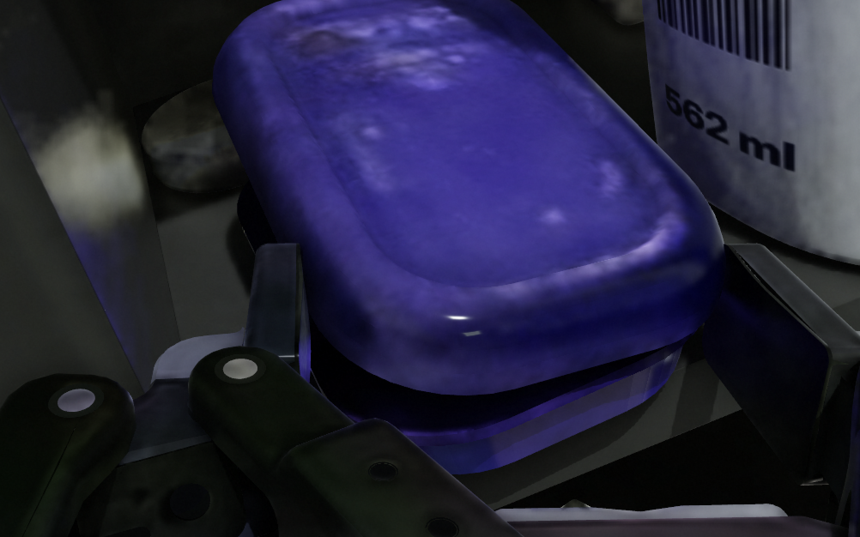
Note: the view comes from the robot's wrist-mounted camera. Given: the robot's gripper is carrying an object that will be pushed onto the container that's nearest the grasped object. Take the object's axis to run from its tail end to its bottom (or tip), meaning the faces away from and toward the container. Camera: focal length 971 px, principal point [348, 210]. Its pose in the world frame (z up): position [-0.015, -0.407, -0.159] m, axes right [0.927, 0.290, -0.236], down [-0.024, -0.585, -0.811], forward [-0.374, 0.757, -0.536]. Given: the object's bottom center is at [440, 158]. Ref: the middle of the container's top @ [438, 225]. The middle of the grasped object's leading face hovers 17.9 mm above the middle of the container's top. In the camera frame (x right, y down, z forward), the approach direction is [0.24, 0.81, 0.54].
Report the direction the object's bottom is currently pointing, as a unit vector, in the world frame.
[-0.28, 0.04, -0.96]
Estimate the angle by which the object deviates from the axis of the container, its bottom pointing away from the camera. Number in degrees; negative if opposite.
8
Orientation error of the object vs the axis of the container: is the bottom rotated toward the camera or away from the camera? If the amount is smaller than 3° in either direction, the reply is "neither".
Away
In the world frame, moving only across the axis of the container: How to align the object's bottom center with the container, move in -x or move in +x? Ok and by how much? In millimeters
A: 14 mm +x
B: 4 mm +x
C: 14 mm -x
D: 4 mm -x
D
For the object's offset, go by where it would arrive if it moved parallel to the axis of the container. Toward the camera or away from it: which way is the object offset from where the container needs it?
Toward
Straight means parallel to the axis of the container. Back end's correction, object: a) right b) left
b
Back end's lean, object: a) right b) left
a
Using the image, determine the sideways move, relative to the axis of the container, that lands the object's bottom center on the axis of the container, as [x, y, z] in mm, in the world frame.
[-4.4, 2.7, 0.0]
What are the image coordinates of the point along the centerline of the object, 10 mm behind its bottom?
[444, 114]
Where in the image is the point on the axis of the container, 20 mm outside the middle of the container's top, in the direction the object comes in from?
[419, 142]
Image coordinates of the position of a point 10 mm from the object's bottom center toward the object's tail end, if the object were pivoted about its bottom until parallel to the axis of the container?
[430, 112]
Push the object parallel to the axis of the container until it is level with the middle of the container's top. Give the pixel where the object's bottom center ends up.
[456, 233]
